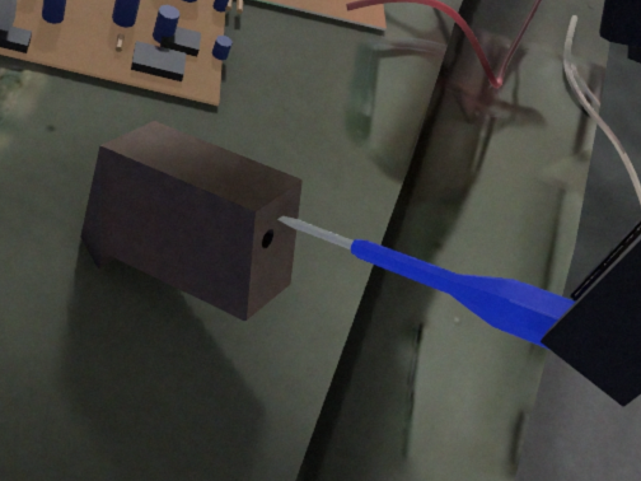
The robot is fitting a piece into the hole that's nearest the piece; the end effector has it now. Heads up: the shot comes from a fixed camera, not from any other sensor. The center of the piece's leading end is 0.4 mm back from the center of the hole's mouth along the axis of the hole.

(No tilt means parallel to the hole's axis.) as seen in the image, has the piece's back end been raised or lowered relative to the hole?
it's been raised.
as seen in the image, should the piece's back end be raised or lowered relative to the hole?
it should be lowered.
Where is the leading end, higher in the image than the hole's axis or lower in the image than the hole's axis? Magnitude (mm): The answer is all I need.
Higher, 8 mm
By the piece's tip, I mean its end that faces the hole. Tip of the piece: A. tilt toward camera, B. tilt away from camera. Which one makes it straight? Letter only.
A
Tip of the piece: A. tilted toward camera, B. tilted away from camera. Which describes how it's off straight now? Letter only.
B
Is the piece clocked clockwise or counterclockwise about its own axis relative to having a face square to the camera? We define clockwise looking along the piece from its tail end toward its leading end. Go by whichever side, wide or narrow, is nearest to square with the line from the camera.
Counterclockwise
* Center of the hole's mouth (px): x=267, y=239
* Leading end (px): x=280, y=217
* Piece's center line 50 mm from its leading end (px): x=422, y=272
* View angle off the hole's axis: 64°
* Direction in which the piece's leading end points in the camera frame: [-0.85, -0.32, 0.42]
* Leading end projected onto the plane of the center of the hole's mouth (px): x=278, y=217
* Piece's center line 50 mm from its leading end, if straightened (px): x=422, y=277
